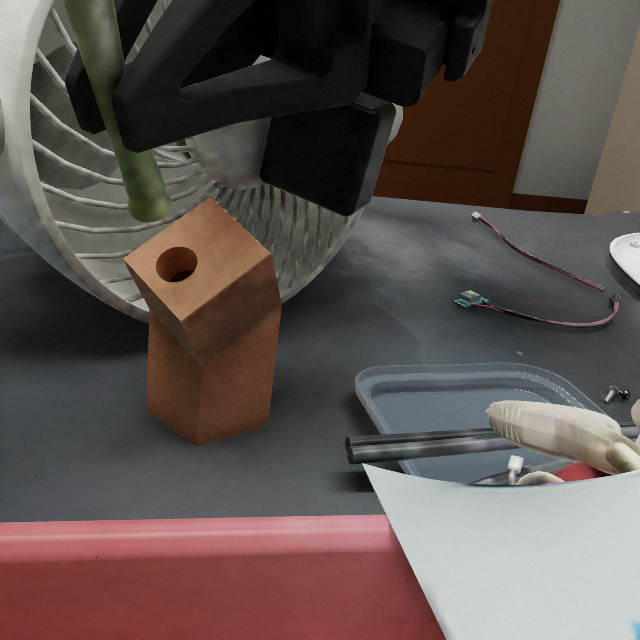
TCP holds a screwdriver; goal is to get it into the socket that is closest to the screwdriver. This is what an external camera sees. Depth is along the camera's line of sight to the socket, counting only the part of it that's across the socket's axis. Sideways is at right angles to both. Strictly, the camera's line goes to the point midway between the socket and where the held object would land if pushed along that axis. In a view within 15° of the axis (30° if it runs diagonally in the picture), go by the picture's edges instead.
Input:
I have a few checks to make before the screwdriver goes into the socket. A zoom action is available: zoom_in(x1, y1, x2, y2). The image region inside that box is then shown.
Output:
zoom_in(90, 130, 260, 300)
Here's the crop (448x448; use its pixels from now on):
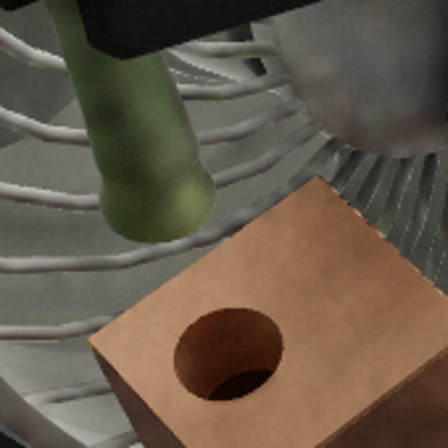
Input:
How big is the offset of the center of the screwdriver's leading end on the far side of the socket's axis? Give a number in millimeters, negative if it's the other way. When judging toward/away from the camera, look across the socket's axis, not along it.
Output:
3
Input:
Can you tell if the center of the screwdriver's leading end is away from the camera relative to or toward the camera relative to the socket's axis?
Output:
away
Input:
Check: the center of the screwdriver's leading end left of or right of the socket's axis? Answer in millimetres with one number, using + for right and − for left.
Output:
0
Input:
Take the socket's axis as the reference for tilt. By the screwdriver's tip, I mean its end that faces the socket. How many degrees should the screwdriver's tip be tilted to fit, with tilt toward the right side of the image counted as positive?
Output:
5°
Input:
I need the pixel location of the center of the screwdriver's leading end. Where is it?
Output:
(164, 211)
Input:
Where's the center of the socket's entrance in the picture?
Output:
(228, 353)
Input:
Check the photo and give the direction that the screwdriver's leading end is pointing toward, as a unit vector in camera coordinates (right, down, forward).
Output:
[0.00, 0.54, 0.84]
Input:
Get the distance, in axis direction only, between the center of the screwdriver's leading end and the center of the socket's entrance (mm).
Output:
22 mm
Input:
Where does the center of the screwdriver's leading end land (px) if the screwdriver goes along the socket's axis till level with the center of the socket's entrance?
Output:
(215, 332)
